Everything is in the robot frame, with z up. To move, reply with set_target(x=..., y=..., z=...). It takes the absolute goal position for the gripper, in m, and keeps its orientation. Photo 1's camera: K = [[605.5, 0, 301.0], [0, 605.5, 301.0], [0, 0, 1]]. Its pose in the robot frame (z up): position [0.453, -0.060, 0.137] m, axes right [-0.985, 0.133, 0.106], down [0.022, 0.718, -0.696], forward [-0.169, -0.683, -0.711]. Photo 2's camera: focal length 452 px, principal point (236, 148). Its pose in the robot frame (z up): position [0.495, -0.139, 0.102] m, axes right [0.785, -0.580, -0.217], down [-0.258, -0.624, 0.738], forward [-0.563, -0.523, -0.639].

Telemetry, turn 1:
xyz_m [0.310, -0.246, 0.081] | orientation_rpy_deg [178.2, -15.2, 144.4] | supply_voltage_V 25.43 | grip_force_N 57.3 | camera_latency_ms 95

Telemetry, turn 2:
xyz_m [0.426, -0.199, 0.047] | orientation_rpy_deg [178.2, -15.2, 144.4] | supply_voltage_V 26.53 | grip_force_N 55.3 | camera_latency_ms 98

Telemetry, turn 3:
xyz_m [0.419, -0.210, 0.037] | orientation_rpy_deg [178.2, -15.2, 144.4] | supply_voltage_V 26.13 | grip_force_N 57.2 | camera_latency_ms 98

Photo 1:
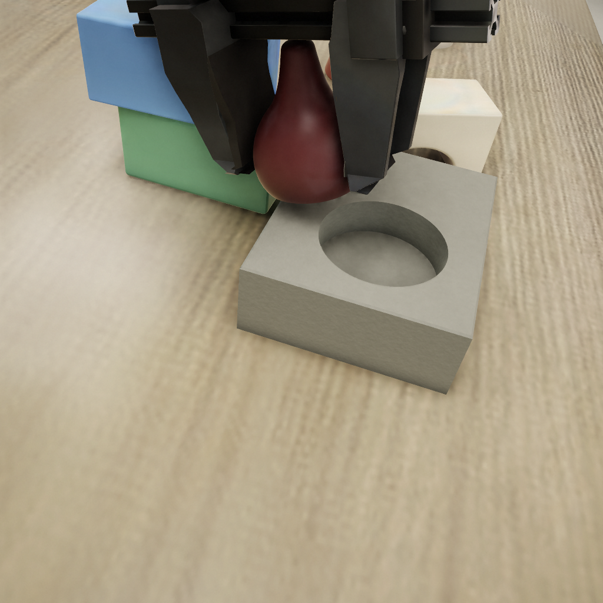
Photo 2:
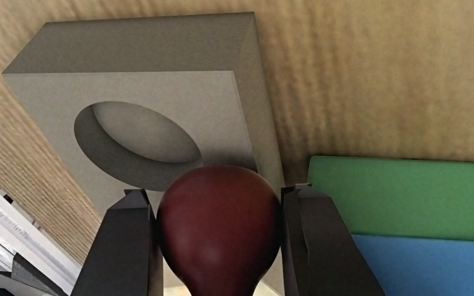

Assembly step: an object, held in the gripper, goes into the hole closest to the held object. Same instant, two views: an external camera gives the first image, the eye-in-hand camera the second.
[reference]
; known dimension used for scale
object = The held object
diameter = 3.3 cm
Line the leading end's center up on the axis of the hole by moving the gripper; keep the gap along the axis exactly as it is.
set_target(x=0.399, y=-0.193, z=0.037)
